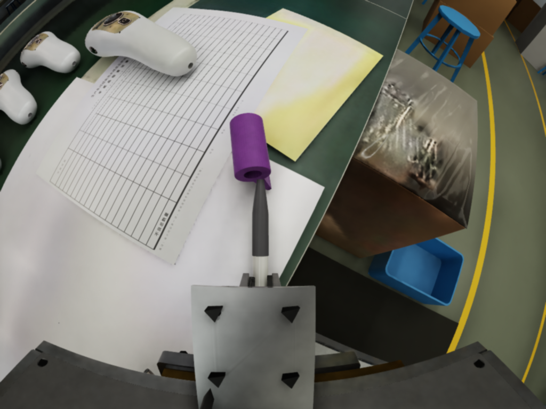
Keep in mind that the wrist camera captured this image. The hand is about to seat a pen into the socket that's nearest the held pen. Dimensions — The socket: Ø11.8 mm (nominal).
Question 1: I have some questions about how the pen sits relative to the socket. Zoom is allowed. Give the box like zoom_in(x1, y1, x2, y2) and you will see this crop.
zoom_in(210, 150, 310, 250)
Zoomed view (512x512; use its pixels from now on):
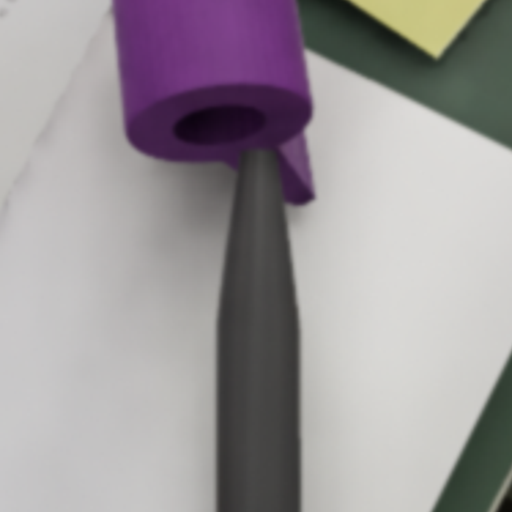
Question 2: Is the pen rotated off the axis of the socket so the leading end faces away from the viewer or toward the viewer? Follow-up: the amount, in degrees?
12 deg toward
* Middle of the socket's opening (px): x=219, y=125
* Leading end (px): x=258, y=150
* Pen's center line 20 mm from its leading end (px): x=258, y=308
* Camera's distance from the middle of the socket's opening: 16.0 cm
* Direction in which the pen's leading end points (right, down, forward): [0.00, -1.00, 0.08]
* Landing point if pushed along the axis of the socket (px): x=255, y=127
